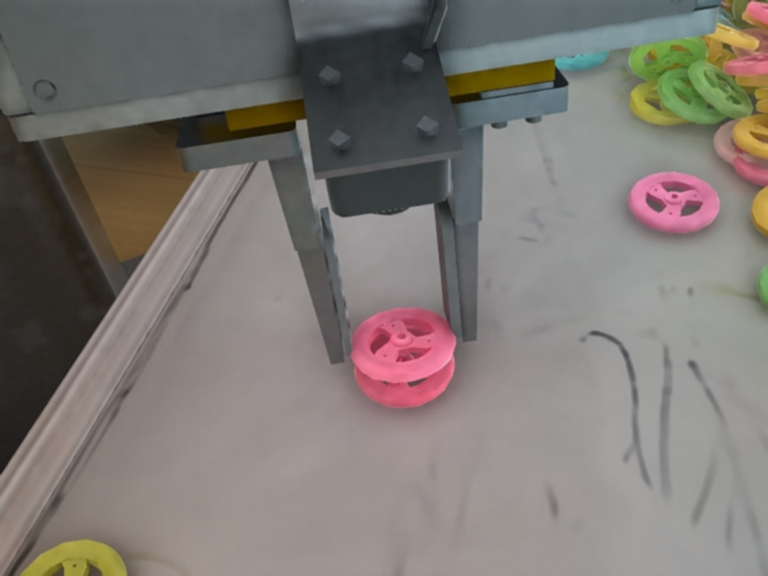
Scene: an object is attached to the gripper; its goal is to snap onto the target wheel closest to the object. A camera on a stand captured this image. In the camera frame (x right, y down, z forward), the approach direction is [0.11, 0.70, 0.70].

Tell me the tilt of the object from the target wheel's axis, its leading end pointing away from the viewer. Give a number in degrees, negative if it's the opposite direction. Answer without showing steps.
-9.4

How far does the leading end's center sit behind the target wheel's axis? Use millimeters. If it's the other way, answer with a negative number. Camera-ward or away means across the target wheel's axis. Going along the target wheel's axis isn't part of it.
-5

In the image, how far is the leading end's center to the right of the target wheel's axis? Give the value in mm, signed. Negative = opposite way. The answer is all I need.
0

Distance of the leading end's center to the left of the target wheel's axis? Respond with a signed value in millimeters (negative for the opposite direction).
0

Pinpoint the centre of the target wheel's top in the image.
x=403, y=360

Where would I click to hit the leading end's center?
x=403, y=349

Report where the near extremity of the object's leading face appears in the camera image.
x=408, y=384

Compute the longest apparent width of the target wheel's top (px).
98

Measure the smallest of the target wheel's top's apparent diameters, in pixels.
75

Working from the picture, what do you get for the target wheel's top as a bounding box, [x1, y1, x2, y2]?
[355, 323, 452, 399]

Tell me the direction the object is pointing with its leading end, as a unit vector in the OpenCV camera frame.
[0.12, 0.81, 0.58]

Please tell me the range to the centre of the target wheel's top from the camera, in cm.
24.9 cm

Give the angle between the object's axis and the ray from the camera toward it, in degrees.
50.1

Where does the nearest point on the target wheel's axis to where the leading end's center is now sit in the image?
x=400, y=337

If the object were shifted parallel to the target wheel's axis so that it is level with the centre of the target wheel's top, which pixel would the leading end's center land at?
x=406, y=373
